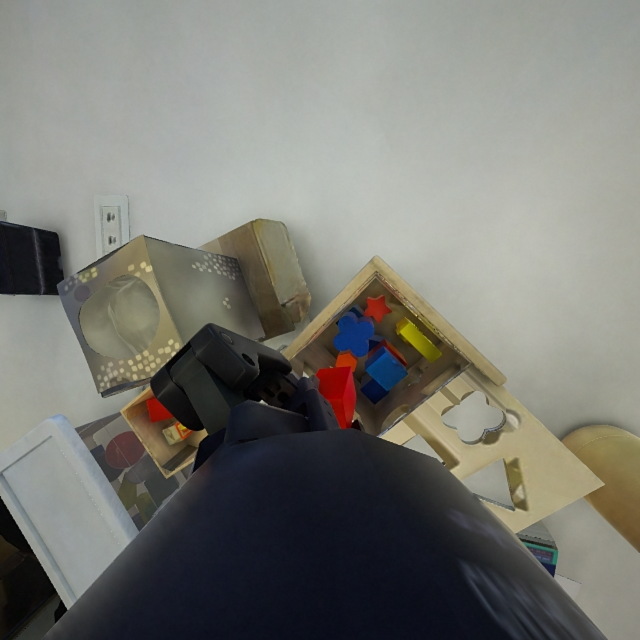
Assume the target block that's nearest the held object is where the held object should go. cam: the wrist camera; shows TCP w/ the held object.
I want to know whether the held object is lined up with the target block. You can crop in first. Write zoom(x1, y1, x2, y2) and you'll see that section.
zoom(280, 330, 390, 440)
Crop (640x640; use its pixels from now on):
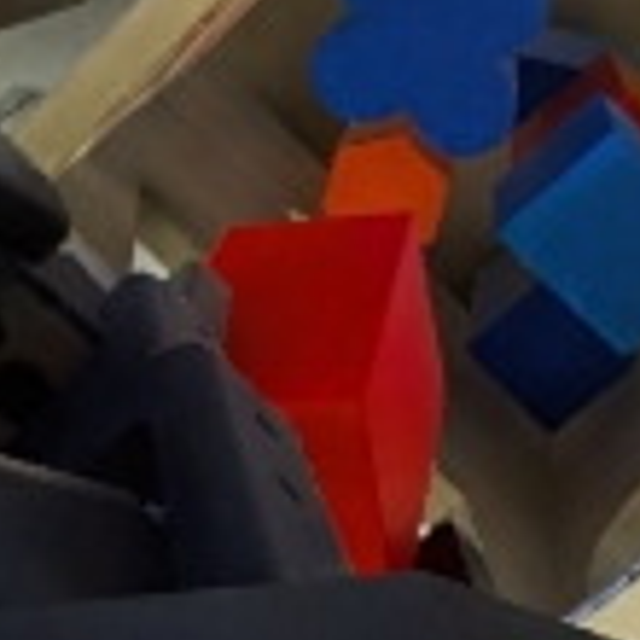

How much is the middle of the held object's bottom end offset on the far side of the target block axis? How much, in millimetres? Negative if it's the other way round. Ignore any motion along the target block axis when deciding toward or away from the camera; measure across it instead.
-7.5

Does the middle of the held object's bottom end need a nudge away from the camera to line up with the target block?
Yes

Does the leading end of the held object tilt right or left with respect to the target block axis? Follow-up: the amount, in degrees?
0°

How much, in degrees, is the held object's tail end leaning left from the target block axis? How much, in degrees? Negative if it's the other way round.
0
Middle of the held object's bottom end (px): [335, 306]
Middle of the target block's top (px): [384, 196]
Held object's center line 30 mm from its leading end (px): [298, 399]
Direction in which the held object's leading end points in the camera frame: [0.24, -0.15, 0.96]

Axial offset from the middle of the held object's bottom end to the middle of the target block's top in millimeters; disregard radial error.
Can't tell exactly from this far: roughly 65 to 95 mm. A closer look would help.
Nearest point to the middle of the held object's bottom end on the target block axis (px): [326, 352]
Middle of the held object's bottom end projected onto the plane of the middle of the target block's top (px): [391, 161]
